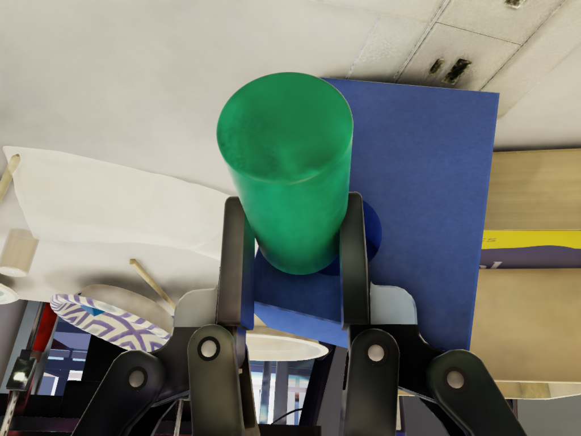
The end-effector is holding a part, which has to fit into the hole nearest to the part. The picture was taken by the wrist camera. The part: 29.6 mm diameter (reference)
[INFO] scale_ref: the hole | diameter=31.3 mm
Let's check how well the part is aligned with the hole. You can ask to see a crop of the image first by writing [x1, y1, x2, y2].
[140, 70, 420, 350]
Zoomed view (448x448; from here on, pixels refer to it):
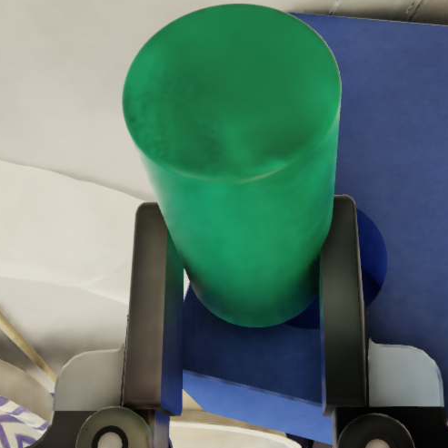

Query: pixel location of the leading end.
(257, 261)

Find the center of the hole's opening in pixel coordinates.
(313, 260)

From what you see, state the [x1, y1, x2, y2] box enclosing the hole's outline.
[242, 197, 387, 329]

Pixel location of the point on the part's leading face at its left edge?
(189, 279)

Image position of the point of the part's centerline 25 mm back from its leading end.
(248, 205)

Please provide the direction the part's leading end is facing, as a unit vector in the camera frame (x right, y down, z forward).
[0.09, 0.43, 0.90]

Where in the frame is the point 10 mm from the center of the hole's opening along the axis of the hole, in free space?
(309, 240)

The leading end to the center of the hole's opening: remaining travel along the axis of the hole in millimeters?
6.0 mm

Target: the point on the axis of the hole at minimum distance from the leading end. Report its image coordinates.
(311, 248)

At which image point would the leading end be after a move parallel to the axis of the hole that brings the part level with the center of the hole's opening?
(262, 273)

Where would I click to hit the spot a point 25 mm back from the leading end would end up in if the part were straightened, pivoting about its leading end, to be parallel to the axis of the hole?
(235, 204)

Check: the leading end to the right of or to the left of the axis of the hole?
left

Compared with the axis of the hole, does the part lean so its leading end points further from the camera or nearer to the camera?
further

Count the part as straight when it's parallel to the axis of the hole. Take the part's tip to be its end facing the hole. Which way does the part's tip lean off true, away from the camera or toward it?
Away

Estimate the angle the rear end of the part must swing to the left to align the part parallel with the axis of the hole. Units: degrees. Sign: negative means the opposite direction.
5

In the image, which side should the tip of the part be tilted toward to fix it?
Right
